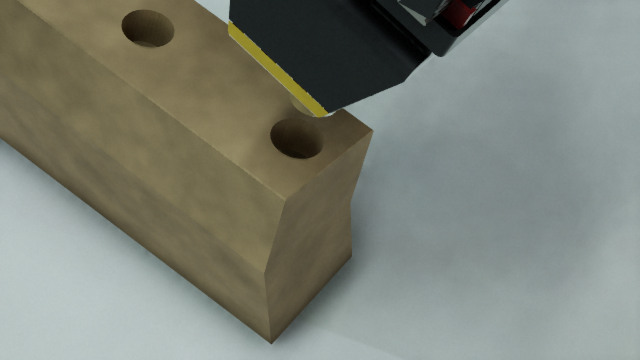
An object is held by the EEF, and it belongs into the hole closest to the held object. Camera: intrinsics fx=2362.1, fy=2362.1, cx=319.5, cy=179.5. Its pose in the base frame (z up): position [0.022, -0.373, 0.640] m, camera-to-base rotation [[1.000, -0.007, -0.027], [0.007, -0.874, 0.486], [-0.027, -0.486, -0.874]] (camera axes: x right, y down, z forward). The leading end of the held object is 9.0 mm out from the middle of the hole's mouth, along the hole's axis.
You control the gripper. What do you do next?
Shift the object 1.6 mm to the left and 7.6 mm toward the viewer. Then guide it straight in.
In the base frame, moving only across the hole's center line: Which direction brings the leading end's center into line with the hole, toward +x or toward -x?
-x
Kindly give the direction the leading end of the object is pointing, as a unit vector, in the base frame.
[-0.23, -0.24, -0.94]
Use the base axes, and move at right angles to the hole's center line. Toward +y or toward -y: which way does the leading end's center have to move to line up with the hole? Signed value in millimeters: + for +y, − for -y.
-6.8
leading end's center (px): (314,99)
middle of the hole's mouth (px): (297,138)
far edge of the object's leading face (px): (319,82)
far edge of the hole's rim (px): (302,119)
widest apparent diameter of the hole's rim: 55 px
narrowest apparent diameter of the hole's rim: 39 px
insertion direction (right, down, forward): [-0.20, 0.66, 0.72]
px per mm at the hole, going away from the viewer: 2.6
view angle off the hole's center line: 45°
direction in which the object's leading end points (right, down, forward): [-0.21, 0.67, 0.71]
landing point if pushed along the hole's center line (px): (308,121)
